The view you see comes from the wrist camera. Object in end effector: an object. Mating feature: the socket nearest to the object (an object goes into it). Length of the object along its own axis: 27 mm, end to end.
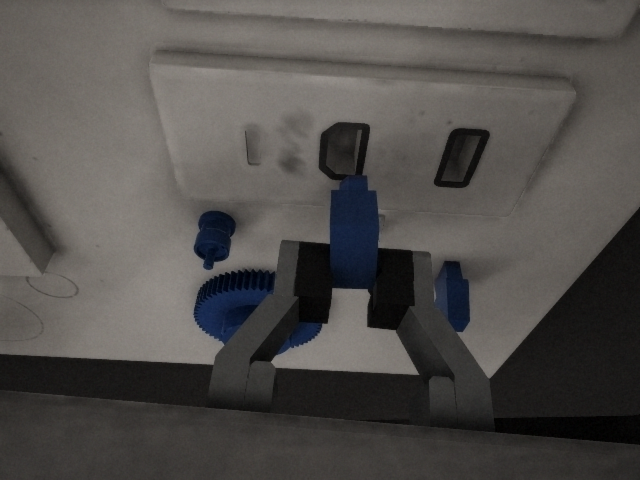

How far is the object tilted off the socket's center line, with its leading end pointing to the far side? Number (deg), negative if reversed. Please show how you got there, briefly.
If it were straight, the object would be seen about 46° from end-on
It's seen about 33° from end-on
Its back end leans 46 - 33 = 13° to the near side, so its leading end points to the far side
=> 13
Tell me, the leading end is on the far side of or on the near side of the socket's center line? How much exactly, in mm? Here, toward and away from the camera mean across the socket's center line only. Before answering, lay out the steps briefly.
Leading end at [352, 200], socket at [342, 153]
Gap along the axis ≈ 14.5 mm
Pushed straight in, it lands at [352, 168]
Its miss has a component of 15.1 px to the far side
Scale that way ≈ 2.42 px/mm
Offset = 15.1 / 2.42 = 6.2 mm
=> 6.2 mm to the far side
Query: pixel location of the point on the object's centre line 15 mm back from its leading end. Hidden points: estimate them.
[352, 231]
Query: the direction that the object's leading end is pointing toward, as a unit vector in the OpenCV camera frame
[0.05, -0.62, 0.79]
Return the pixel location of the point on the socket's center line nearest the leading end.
[343, 186]
